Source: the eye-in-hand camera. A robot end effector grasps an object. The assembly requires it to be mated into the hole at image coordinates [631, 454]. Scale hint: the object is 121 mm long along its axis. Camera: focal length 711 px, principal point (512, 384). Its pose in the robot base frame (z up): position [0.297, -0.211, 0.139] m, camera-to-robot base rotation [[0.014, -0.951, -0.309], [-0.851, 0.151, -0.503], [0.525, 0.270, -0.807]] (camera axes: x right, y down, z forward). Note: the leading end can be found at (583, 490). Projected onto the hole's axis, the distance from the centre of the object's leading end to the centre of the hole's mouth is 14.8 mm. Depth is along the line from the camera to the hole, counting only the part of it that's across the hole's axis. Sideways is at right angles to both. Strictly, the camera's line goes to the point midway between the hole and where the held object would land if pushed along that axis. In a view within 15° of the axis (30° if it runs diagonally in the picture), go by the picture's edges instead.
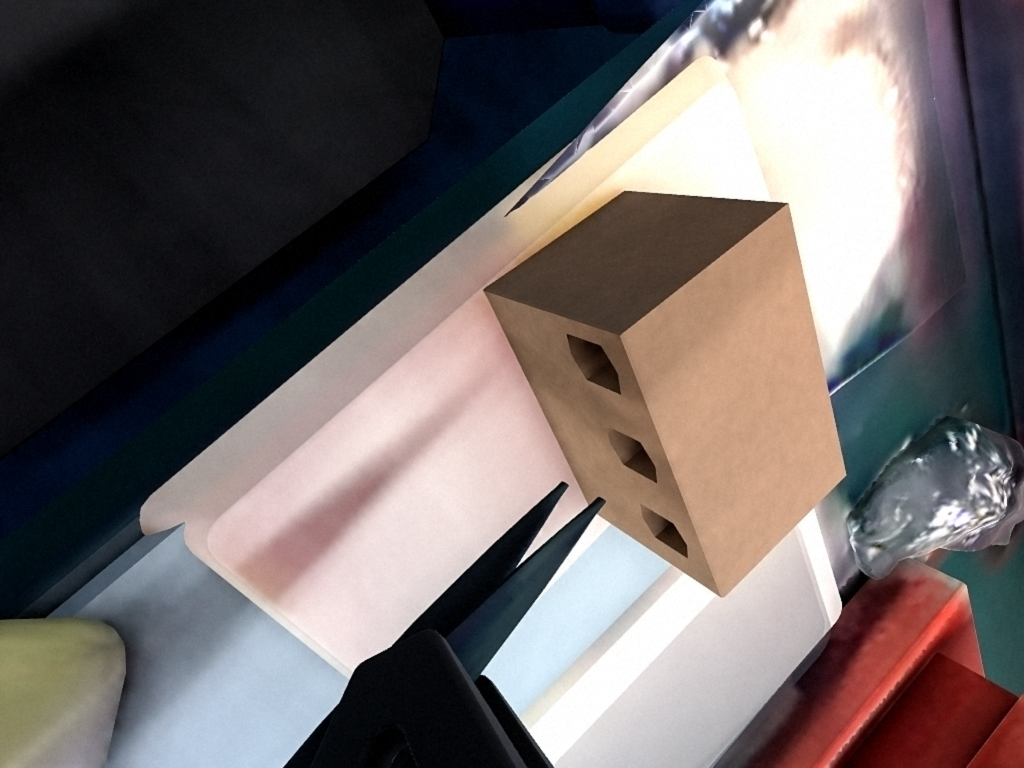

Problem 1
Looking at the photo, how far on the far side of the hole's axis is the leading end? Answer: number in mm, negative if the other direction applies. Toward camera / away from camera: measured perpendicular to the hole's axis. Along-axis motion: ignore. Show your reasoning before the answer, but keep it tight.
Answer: Leading end at (583, 490), hole at (631, 454)
Gap along the axis ≈ 14.8 mm
Pushed straight in, it lands at (642, 439)
Its miss has a component of 17.9 px nearer to the camera
Scale that way ≈ 1.99 px/mm
Offset = 17.9 / 1.99 = 9.0 mm
Final answer: -9.0
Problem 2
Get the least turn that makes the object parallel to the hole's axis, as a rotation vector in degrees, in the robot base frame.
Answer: [-5, -2, -6]
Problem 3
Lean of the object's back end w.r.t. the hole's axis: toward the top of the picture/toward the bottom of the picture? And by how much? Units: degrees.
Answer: Down, 8 degrees
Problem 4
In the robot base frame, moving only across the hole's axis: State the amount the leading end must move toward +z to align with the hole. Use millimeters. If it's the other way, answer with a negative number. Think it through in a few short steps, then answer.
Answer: Move toward the bottom of the picture ≈ 0.7 mm, along [-0.64, -0.34, 0.68]
Move further from the camera ≈ 9.0 mm, along [-0.60, -0.32, -0.73]
z: 0.7 × 0.68 + 9.0 × -0.73 = -6.1 mm
Final answer: -6.1
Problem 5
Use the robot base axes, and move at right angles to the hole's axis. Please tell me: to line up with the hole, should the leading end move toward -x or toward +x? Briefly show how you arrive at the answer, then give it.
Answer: Move toward the bottom of the picture ≈ 0.7 mm, along [-0.64, -0.34, 0.68]
Move further from the camera ≈ 9.0 mm, along [-0.60, -0.32, -0.73]
x: 0.7 × -0.64 + 9.0 × -0.6 = -5.8 mm
Final answer: -x
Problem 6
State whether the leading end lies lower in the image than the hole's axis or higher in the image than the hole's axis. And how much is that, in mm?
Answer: Higher, 0.7 mm
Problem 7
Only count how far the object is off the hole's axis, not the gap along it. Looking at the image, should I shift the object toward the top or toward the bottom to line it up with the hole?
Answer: Shift it toward the bottom of the image.
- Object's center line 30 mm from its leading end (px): (468, 624)
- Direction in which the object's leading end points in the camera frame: [0.66, -0.68, 0.32]
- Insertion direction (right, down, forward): [0.76, -0.58, 0.30]
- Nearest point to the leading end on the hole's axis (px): (576, 502)
